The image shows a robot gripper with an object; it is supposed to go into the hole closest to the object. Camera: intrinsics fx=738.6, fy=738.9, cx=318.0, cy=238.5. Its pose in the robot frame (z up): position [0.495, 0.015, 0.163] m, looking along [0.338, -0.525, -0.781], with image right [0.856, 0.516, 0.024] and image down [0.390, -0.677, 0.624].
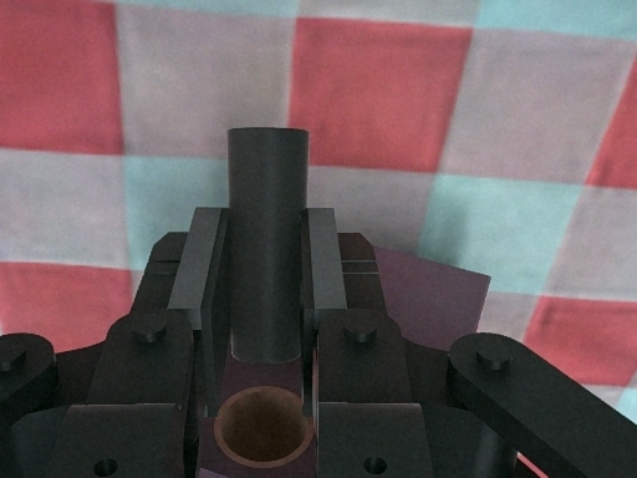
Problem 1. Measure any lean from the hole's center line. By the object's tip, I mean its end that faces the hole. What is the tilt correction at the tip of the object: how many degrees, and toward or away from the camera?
34.0° away from the camera

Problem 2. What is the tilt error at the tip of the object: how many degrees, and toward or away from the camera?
34.0° toward the camera

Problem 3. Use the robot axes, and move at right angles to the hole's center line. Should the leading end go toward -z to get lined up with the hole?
No

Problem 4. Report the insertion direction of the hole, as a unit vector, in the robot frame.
[0.48, -0.88, 0.00]

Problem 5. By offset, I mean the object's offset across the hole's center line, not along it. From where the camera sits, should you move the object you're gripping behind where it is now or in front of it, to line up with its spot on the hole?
In front

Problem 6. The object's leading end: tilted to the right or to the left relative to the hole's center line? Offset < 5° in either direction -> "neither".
neither

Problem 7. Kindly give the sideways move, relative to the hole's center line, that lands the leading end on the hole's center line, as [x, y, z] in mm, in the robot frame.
[-0.3, -0.1, 6.1]

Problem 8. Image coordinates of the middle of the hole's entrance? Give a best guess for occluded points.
[264, 424]

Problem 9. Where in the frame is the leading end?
[266, 356]

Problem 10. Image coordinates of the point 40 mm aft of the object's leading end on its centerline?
[268, 154]

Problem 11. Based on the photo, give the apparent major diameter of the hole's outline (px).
86 px

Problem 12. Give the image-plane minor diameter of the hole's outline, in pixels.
70 px

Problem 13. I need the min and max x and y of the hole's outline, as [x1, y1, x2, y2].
[220, 391, 307, 461]

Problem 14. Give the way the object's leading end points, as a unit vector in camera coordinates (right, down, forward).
[-0.01, 1.00, 0.08]

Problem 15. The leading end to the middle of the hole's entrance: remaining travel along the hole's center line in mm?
13.8 mm

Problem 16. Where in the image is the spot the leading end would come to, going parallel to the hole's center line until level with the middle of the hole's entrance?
[266, 401]
